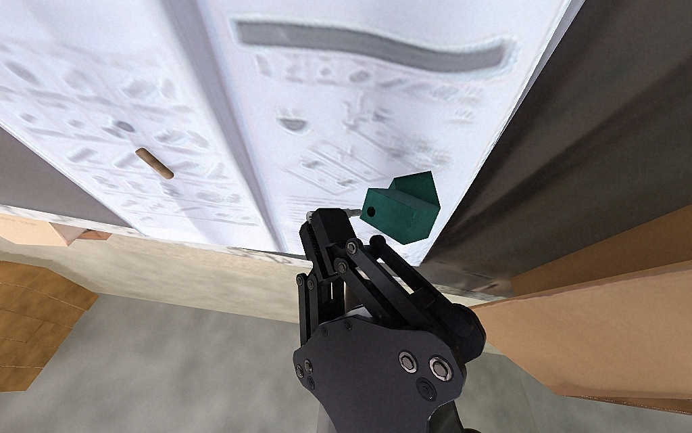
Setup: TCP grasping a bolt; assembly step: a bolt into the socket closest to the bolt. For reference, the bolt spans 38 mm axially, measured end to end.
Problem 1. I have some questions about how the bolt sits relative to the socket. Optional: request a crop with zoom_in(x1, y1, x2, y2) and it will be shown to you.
zoom_in(310, 170, 410, 270)
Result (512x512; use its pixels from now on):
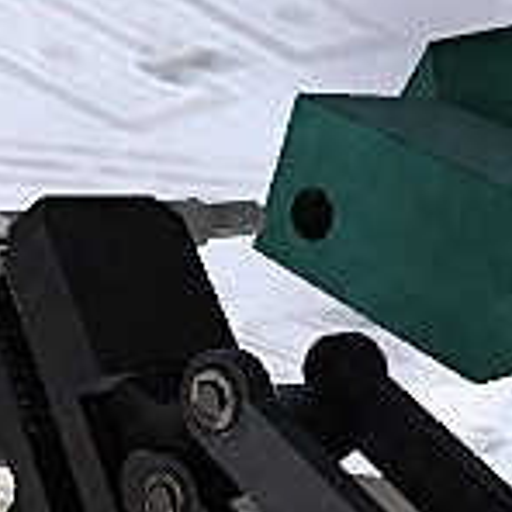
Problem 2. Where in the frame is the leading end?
[251, 217]
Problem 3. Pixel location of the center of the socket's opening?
[311, 214]
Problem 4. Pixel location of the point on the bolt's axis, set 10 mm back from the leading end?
[195, 223]
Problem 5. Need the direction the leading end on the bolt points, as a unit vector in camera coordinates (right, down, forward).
[0.70, -0.08, 0.71]
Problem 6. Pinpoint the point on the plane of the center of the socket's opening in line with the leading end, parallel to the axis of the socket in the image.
[340, 210]
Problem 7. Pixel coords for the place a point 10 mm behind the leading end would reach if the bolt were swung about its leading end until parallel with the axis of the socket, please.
[193, 221]
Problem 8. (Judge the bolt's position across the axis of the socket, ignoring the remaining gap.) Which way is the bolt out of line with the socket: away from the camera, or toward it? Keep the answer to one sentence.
It is out of line toward the camera.
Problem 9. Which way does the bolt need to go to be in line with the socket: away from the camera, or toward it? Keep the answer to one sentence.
It needs to go away from the camera.
